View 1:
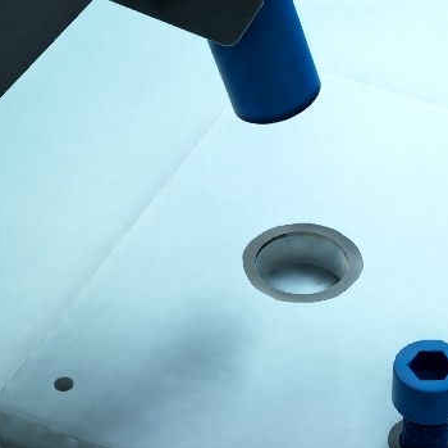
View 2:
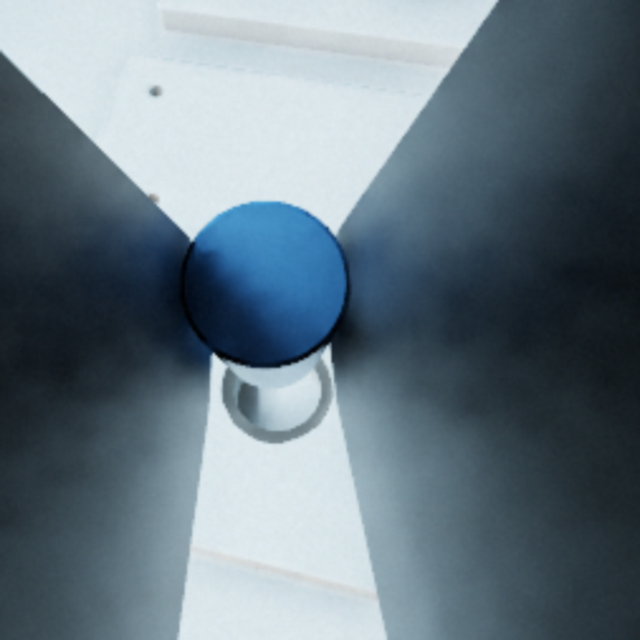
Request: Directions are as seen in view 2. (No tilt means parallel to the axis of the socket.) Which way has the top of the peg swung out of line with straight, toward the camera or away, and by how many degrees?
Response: Toward the camera, 17°
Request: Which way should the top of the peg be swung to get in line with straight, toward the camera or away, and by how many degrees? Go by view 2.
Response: Away from the camera, 17°
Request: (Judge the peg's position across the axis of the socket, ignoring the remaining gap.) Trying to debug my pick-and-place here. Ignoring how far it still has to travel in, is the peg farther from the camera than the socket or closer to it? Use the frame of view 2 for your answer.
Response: Closer
